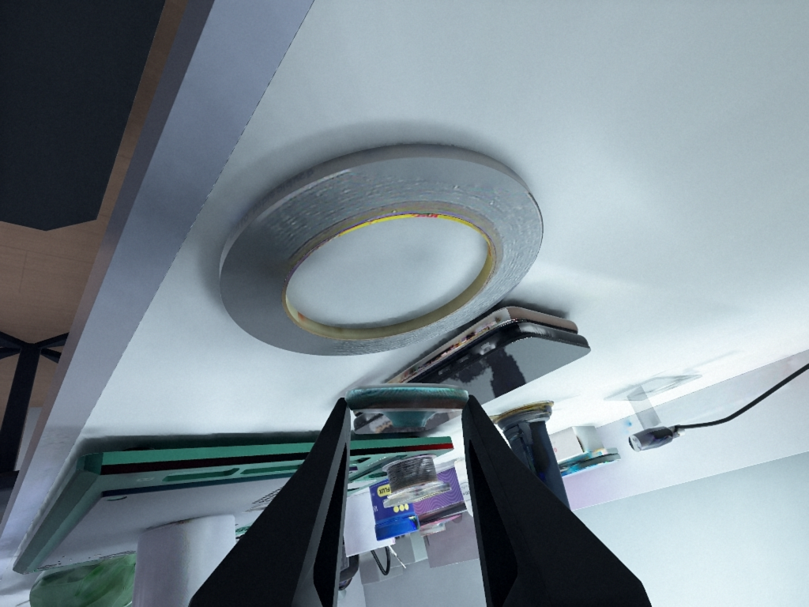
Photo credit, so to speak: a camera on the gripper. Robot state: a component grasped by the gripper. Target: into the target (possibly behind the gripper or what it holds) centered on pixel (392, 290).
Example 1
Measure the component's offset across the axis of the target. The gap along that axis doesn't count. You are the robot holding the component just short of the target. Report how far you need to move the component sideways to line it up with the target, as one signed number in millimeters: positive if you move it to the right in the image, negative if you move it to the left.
+4.0 mm

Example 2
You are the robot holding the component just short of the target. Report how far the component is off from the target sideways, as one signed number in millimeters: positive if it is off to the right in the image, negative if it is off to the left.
-4.0 mm

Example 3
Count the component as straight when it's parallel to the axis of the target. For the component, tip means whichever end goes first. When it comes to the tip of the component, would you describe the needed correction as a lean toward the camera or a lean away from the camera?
Away

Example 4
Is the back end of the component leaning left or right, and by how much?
Left, 14°

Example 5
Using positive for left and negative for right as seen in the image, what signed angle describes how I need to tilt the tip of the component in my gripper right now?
14°

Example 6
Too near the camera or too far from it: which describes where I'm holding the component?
Too far from it.

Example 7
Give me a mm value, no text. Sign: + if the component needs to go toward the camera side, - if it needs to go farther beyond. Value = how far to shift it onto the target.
9.1
